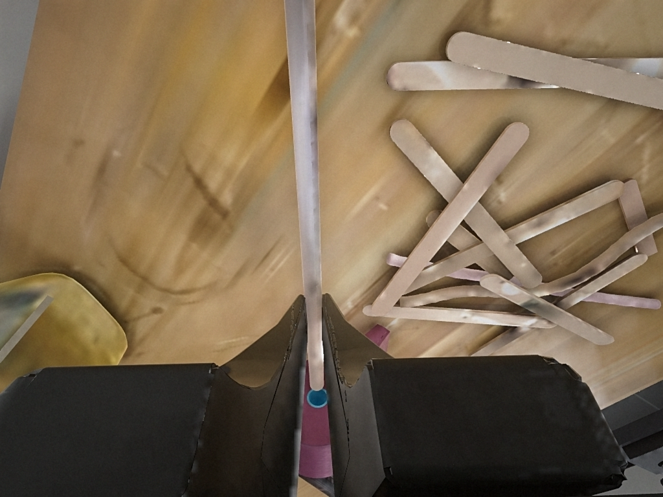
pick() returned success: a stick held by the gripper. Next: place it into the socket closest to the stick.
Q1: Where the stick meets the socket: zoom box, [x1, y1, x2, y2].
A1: [260, 330, 360, 430]
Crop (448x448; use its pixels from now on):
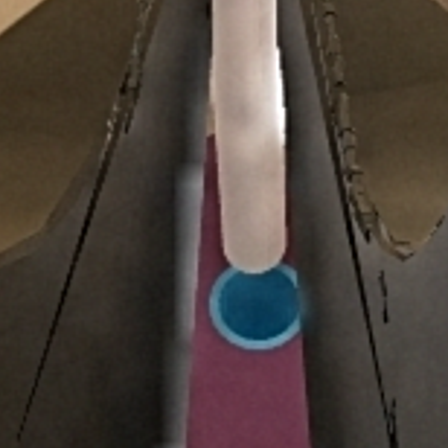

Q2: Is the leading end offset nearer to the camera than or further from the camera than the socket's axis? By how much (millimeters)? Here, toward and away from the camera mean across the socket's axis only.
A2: further, 5 mm

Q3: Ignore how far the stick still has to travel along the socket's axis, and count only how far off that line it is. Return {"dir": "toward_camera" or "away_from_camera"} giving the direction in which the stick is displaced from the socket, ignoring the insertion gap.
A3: {"dir": "away_from_camera"}

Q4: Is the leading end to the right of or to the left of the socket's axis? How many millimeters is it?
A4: 0 mm

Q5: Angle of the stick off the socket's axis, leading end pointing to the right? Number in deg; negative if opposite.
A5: 1

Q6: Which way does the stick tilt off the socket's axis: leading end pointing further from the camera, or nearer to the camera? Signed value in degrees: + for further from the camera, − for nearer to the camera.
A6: 2

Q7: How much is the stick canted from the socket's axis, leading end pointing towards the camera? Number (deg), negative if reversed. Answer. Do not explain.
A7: -2
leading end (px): (254,246)
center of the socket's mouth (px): (259,302)
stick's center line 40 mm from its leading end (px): (244,20)
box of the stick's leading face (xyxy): [223, 217, 285, 275]
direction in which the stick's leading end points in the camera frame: [0.00, 0.78, 0.62]
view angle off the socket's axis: 31°

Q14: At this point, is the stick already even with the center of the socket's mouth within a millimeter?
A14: no
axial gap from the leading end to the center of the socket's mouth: 3 mm
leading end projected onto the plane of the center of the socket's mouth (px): (255,260)
